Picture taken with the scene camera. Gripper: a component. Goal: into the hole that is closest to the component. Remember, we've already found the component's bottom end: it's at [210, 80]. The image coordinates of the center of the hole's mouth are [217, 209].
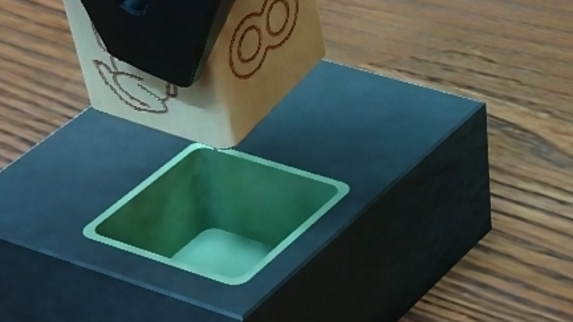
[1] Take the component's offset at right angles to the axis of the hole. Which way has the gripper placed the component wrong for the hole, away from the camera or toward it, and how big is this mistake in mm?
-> Toward the camera, 2.4 mm.
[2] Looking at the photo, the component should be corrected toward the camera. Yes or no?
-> No
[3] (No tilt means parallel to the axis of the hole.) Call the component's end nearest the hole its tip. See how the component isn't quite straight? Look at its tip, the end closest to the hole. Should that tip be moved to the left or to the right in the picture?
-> Left
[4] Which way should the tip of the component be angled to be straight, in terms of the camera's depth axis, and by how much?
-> Toward the camera, 7°
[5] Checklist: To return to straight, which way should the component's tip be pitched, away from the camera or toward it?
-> The tip should be pitched 7° toward the camera.
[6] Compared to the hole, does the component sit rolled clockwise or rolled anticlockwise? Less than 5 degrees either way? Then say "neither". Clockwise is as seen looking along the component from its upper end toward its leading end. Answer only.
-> neither
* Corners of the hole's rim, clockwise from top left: [88, 231], [199, 145], [343, 188], [237, 280]
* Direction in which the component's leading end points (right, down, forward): [0.11, 0.77, 0.63]
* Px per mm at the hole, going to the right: 5.7
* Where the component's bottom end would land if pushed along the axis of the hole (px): [226, 215]
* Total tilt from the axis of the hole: 8 degrees
